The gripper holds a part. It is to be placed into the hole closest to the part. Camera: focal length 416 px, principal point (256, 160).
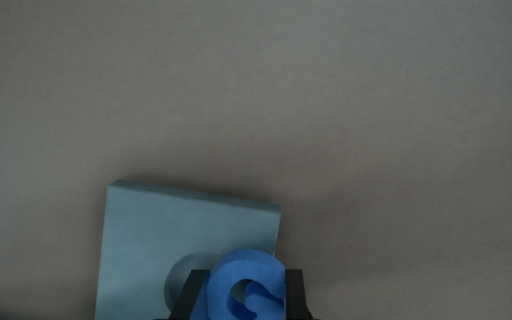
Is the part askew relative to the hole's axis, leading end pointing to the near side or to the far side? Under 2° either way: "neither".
neither
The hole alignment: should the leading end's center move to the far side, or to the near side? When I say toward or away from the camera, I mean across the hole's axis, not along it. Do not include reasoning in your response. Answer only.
far side
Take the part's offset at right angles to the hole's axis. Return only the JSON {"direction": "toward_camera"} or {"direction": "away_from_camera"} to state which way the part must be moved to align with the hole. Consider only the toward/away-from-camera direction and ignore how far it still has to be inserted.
{"direction": "away_from_camera"}
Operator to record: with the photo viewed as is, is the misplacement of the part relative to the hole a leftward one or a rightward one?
Rightward
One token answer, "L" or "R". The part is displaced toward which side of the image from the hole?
R
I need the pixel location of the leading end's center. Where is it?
(248, 283)
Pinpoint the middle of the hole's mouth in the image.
(206, 290)
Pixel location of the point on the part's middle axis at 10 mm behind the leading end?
(246, 295)
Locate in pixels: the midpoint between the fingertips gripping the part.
(247, 292)
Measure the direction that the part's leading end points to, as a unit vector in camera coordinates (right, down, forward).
[0.05, -0.17, 0.98]
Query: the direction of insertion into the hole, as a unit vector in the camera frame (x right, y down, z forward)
[0.06, -0.15, 0.99]
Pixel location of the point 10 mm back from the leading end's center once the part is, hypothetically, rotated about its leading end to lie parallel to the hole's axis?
(246, 295)
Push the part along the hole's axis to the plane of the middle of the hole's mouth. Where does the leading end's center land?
(248, 280)
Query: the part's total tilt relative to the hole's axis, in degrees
1°
